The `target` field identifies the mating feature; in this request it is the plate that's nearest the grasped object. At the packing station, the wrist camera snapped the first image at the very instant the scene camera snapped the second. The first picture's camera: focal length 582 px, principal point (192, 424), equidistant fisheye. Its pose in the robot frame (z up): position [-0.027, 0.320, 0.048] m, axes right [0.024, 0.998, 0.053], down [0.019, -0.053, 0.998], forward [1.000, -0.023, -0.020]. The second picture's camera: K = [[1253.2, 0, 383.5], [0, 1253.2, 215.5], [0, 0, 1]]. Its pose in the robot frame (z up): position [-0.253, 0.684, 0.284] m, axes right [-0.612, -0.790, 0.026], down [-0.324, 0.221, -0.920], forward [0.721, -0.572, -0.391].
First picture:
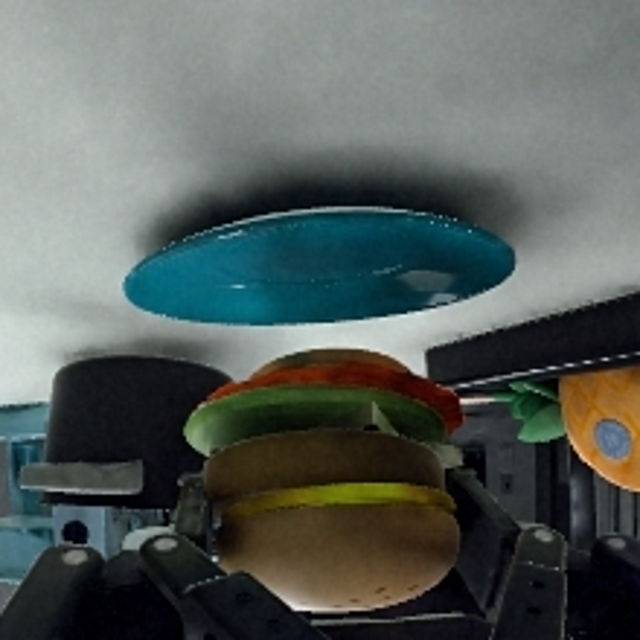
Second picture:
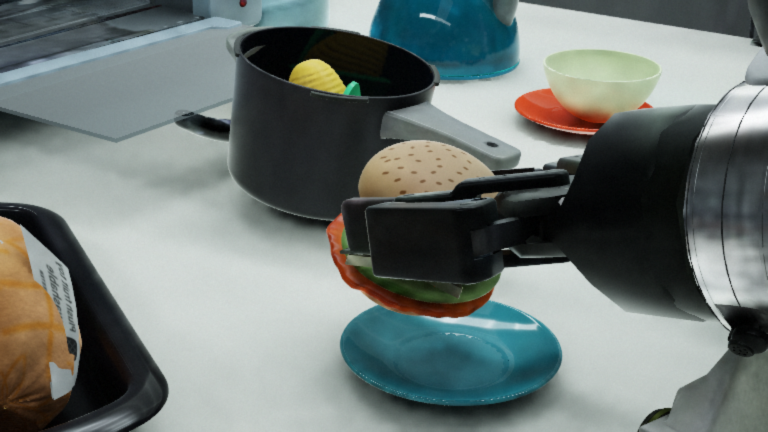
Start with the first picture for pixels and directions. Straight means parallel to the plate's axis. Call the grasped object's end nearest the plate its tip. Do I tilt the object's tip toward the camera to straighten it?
Yes.

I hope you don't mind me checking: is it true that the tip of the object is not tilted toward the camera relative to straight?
Yes

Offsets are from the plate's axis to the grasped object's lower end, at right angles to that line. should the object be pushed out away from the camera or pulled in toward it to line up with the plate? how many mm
pulled in toward the camera, 29.5 mm
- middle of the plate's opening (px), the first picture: (320, 288)
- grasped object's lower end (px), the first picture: (329, 382)
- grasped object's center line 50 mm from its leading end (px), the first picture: (336, 550)
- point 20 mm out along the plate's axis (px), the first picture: (326, 366)
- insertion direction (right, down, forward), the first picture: [-0.05, -1.00, 0.02]
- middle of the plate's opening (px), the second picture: (451, 343)
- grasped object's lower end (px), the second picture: (400, 280)
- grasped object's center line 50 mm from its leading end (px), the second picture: (434, 194)
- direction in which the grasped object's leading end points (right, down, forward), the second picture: [-0.28, 0.78, 0.56]
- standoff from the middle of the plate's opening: 21.7 mm
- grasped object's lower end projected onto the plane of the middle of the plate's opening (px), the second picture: (399, 323)
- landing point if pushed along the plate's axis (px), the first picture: (324, 311)
